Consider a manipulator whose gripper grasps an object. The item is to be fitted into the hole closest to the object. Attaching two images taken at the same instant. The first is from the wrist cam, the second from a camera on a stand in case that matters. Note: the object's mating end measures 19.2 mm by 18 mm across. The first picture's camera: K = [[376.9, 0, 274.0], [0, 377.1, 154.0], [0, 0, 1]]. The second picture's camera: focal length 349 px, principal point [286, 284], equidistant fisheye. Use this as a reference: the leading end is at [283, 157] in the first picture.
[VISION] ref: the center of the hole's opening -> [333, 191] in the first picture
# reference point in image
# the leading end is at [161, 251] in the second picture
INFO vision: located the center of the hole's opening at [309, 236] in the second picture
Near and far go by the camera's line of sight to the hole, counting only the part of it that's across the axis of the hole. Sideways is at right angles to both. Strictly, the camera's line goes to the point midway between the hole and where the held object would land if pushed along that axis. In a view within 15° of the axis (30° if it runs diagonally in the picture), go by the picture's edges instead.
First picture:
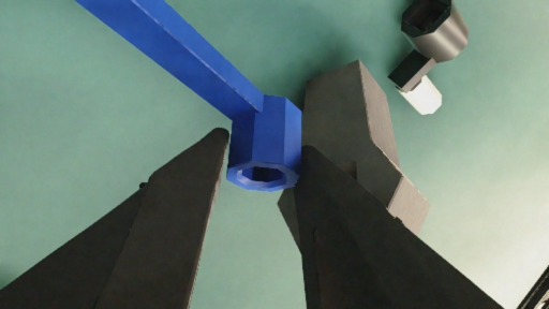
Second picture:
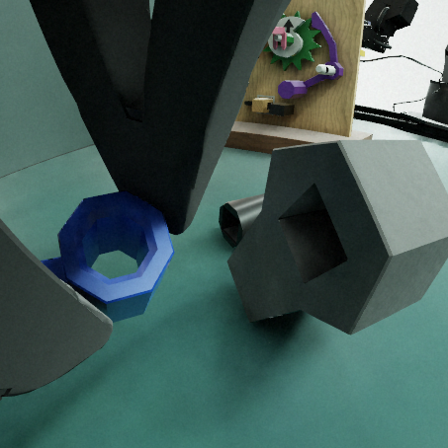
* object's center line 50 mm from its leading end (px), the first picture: [131, 53]
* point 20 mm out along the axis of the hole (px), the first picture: [302, 169]
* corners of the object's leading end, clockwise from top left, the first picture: [270, 132], [300, 123], [299, 186], [267, 193]
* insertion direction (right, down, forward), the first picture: [0.60, 0.41, 0.69]
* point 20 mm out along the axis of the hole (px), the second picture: [232, 256]
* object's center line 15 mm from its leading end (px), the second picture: [83, 270]
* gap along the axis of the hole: 35.0 mm
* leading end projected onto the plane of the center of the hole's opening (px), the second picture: [310, 216]
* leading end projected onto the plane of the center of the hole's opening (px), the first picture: [343, 199]

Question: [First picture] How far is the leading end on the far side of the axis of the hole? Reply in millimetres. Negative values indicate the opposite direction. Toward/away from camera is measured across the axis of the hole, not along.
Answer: -5.3

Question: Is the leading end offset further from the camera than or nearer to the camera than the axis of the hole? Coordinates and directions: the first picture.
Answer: nearer

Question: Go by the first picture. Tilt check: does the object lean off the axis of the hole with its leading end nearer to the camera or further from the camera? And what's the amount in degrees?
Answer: further, 2.3 degrees

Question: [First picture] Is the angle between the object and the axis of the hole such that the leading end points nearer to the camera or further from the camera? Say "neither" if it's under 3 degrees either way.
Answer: neither

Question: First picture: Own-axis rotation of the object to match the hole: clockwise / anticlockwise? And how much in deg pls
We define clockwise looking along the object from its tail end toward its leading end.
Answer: 0.0 degrees

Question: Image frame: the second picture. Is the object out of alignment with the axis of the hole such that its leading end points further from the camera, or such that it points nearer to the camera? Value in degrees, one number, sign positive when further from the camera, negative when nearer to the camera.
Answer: 1.6

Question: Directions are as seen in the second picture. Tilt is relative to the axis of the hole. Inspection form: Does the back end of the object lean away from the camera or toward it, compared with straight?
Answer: The back end leans 1.6° toward the camera.
